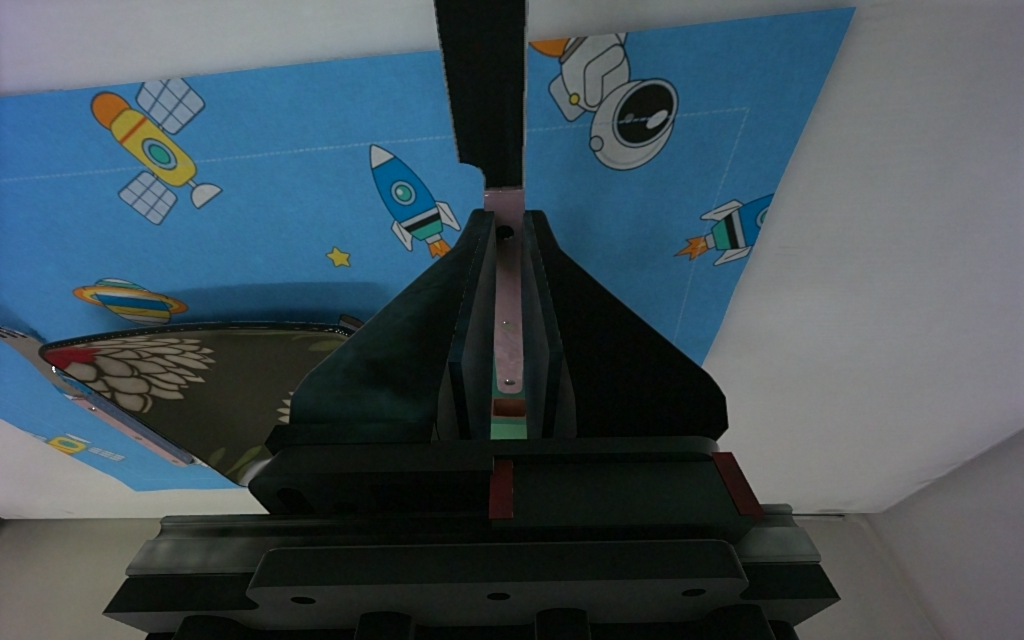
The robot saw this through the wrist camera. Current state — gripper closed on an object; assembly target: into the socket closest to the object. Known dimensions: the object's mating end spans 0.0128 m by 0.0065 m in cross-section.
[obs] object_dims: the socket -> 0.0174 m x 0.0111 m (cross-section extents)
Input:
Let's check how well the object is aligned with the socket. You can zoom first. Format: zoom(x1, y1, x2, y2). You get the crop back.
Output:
zoom(460, 330, 560, 430)
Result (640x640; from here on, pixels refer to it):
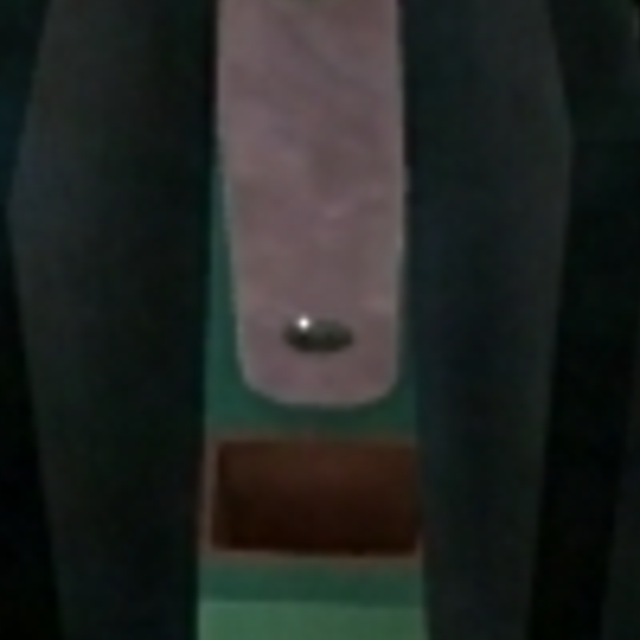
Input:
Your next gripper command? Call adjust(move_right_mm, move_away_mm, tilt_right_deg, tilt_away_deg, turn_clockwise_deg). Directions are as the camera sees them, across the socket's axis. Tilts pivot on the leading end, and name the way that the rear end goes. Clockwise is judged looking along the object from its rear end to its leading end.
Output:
adjust(-0.9, -5.2, 0, 8, 1)
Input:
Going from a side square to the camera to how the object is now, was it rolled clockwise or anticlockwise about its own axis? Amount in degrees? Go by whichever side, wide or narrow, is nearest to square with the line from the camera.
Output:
Clockwise, 4°
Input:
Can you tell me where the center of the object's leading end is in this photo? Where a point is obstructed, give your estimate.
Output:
(322, 374)
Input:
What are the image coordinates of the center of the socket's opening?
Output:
(316, 497)
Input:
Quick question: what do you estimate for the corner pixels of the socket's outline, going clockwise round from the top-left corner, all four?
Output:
(219, 438), (421, 444), (418, 558), (207, 551)
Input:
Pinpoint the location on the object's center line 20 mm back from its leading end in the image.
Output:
(317, 247)
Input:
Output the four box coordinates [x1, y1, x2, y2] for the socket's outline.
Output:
[207, 438, 421, 558]
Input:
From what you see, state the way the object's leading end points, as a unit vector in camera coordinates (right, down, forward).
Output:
[0.01, 0.63, 0.78]
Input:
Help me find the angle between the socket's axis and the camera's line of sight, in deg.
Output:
33°
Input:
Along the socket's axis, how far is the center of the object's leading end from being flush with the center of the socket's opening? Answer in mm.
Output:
9.9 mm
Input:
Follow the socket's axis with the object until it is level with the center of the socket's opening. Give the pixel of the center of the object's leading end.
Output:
(325, 444)
